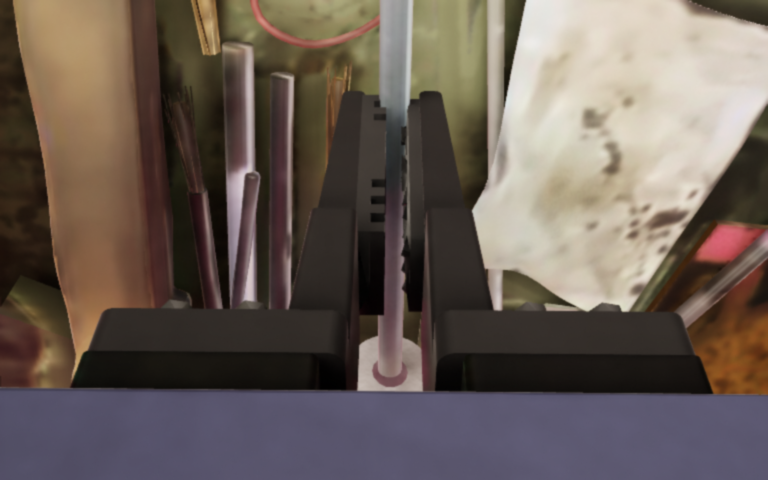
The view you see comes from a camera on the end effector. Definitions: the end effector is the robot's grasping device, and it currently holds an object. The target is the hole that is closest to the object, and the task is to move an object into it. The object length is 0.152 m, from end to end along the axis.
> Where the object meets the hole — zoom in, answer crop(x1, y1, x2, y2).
crop(310, 270, 460, 420)
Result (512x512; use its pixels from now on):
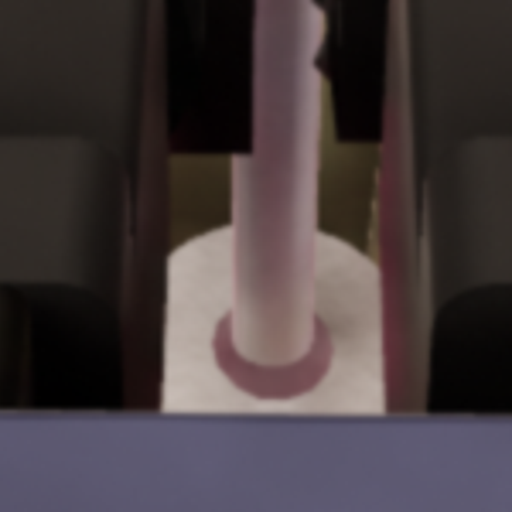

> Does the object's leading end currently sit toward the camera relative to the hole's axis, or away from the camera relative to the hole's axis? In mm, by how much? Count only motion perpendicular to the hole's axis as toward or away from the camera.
toward, 1 mm

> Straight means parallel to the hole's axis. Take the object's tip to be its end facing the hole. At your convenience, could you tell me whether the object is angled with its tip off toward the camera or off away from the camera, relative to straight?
Toward

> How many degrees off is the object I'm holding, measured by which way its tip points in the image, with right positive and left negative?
7.1°
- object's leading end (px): (272, 339)
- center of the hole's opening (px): (272, 347)
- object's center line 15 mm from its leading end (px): (274, 138)
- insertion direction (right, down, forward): [-0.08, 0.62, 0.78]
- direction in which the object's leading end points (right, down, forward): [0.00, 0.84, 0.54]
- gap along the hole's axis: 3 mm
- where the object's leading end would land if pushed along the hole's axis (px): (268, 360)
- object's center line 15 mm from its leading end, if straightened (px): (295, 204)
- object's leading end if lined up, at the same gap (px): (276, 326)
